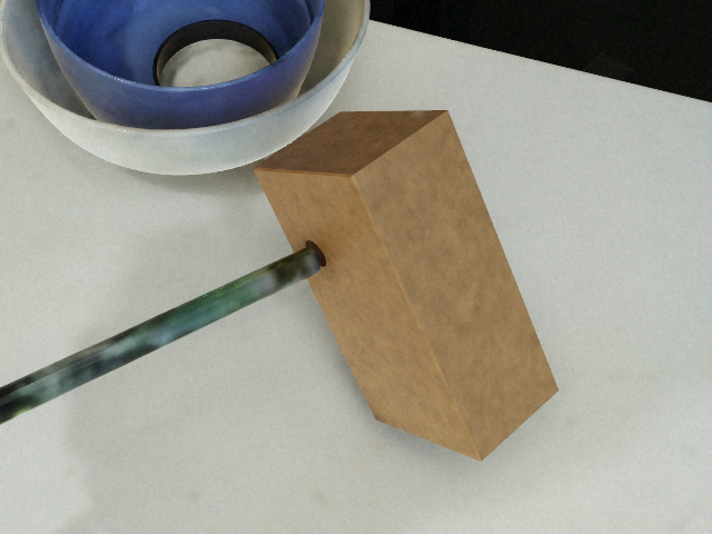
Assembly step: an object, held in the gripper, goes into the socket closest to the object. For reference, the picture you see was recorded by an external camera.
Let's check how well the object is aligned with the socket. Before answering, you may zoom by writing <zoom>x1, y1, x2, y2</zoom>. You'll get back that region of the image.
<zoom>220, 230, 340, 350</zoom>
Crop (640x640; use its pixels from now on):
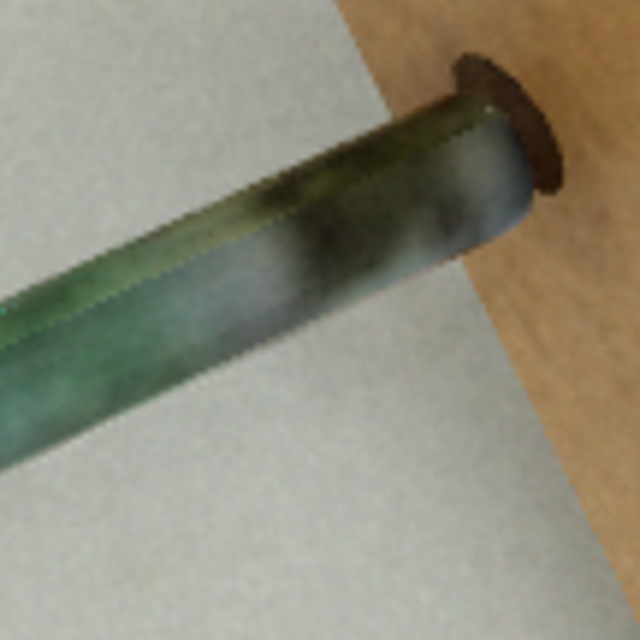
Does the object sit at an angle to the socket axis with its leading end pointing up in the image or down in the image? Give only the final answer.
down
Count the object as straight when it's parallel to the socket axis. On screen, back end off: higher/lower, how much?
Higher, 9.1°
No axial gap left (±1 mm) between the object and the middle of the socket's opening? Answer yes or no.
yes
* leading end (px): (499, 153)
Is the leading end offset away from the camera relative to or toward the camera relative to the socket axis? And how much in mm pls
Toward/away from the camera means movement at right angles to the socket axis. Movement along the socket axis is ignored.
away, 1.6 mm
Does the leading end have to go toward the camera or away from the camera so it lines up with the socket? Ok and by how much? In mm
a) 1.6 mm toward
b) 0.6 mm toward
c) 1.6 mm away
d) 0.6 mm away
a
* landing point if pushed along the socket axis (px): (509, 146)
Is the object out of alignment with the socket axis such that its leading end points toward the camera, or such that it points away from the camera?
away
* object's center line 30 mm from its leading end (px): (57, 360)
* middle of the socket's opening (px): (508, 124)
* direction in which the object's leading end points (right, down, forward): [0.75, -0.37, 0.55]
